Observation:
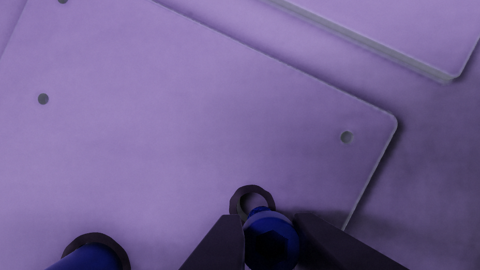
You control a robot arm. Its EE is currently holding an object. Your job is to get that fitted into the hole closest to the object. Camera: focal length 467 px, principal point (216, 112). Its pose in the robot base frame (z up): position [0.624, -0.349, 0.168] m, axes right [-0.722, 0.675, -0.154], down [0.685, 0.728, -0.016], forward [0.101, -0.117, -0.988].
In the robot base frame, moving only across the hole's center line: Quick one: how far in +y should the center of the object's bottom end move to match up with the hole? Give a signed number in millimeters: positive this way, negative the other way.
-4
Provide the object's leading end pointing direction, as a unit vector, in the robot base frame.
[0.09, -0.06, -0.99]
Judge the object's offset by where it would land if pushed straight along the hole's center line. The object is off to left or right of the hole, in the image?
Right
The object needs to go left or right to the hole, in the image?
Left
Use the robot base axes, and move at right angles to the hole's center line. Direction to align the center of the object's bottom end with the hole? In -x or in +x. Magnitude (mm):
0 mm
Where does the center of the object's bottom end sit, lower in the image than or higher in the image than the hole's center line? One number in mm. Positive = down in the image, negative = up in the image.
+3
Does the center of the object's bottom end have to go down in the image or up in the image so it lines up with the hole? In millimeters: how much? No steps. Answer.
3 mm up
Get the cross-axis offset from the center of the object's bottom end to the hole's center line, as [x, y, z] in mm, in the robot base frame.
[-0.2, -4.2, 0.0]
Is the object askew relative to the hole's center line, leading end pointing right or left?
Left
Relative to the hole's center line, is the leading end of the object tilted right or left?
Left
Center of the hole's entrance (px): (252, 208)
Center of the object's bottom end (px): (262, 221)
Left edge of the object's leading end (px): (246, 220)
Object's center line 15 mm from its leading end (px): (265, 233)
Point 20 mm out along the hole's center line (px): (245, 224)
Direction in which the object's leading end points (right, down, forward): [0.05, 0.03, 1.00]
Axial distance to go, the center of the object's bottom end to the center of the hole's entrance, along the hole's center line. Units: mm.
Can't tell exactly from nearly end-on: probably 0 to 10 mm. A look from the side would settle it.
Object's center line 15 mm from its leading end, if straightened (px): (258, 234)
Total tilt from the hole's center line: 6 degrees
